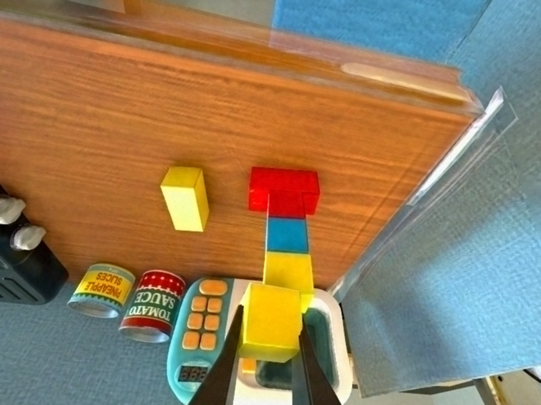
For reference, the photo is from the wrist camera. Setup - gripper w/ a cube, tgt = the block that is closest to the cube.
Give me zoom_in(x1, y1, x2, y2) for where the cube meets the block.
zoom_in(170, 245, 330, 405)
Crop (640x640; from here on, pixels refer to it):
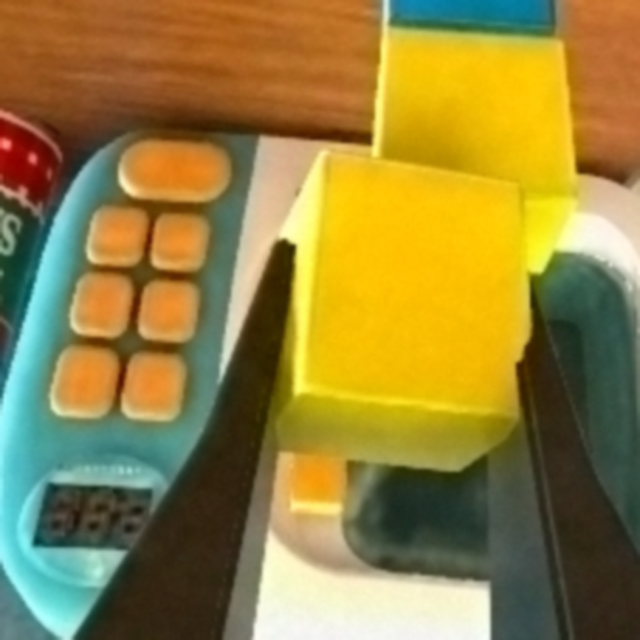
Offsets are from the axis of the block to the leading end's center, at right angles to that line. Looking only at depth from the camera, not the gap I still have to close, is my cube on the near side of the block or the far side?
It's on the near side.
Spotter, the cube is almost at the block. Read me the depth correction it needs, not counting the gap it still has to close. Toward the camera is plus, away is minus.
-17.0 mm
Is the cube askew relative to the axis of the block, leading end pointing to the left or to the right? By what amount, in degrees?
right, 0.1°
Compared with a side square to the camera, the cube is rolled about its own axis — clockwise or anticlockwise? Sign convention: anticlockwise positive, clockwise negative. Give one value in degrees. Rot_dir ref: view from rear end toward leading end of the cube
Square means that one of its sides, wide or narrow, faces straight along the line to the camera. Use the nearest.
-14.7
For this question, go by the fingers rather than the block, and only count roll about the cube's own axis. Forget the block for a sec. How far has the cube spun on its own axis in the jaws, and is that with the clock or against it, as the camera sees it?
11.6 degrees with the clock
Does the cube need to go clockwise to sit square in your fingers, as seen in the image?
No
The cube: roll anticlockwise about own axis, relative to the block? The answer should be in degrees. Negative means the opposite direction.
-11.9
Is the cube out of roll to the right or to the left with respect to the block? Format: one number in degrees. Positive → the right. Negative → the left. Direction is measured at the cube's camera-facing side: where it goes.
+11.9
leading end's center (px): [396, 206]
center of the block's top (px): [466, 234]
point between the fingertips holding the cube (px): [405, 277]
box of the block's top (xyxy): [365, 187, 581, 276]
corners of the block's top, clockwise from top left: [374, 187], [581, 201], [546, 276], [365, 264]
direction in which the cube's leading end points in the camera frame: [0.04, -0.71, 0.70]
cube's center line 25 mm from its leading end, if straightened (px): [388, 397]
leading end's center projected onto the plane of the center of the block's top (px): [397, 184]
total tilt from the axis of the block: 0.6°
